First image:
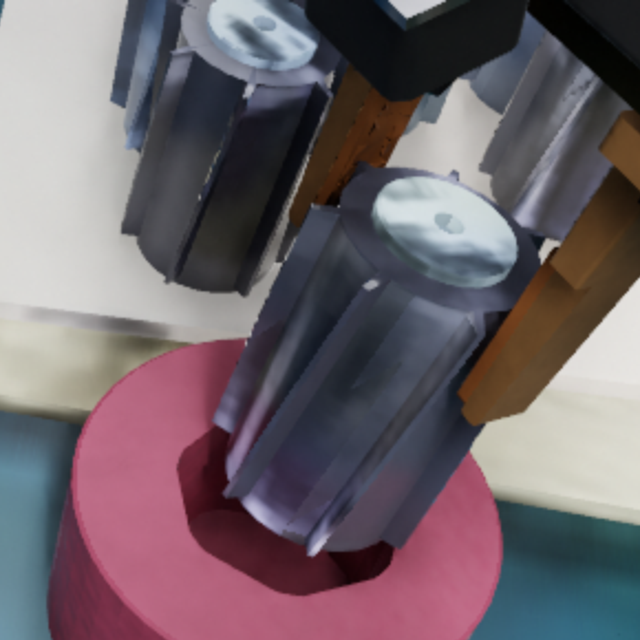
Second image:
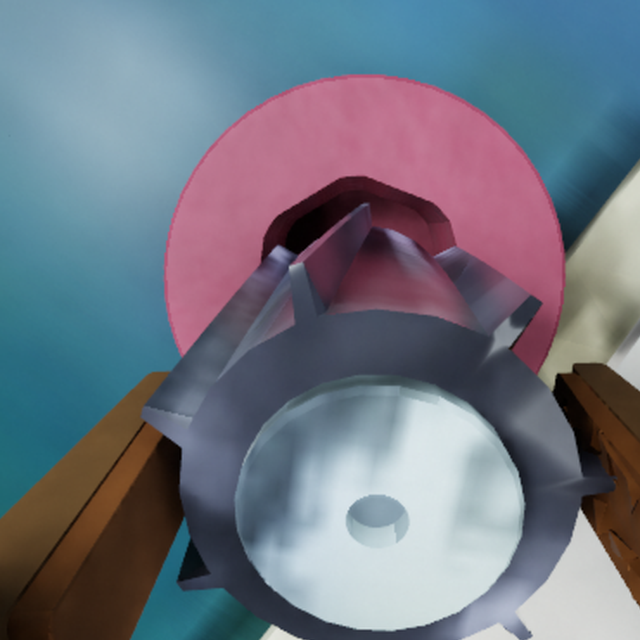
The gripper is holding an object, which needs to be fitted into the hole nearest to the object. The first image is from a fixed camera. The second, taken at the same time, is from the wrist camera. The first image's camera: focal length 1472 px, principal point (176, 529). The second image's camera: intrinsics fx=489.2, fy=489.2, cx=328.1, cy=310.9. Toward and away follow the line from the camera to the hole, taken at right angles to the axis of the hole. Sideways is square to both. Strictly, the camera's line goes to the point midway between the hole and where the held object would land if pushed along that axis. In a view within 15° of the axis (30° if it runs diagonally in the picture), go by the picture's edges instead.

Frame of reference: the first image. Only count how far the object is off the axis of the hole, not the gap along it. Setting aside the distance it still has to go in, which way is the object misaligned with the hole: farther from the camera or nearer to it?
Farther
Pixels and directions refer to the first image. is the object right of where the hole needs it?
yes
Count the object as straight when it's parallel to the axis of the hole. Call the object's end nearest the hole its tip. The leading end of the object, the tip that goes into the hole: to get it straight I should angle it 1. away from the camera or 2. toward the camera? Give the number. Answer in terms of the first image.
1
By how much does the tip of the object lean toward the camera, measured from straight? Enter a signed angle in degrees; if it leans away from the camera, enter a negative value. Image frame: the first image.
6°
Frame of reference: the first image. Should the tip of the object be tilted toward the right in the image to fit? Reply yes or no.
yes
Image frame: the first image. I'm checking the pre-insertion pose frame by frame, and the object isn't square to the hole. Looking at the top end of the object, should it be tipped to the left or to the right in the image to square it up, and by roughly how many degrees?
To the left, about 4°
